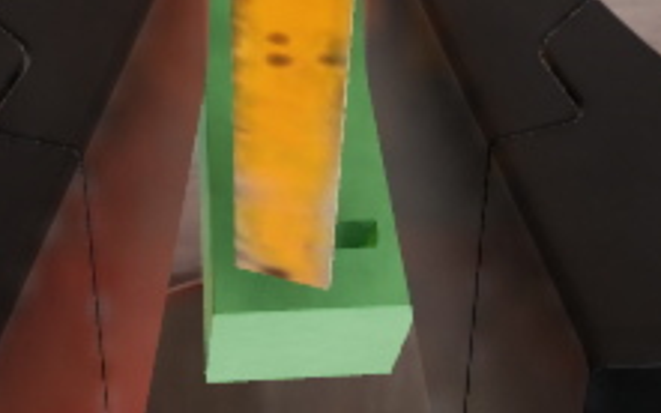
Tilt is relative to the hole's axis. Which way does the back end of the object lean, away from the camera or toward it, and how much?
Away from the camera, 4 degrees.

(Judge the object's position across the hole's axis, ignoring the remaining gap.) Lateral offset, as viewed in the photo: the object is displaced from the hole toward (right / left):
Left

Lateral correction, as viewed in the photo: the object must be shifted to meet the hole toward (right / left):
Right

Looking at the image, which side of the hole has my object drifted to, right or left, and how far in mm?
Left, 3.5 mm

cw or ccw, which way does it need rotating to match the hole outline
ccw

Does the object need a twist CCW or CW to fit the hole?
It needs a 19° twist CCW.

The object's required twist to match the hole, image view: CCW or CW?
CCW

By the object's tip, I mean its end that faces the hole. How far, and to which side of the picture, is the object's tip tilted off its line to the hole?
4° to the right

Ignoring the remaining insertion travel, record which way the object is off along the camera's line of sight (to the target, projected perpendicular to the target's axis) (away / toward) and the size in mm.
Toward, 8.3 mm

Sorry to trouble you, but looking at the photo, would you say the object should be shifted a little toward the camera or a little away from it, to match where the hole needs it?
away
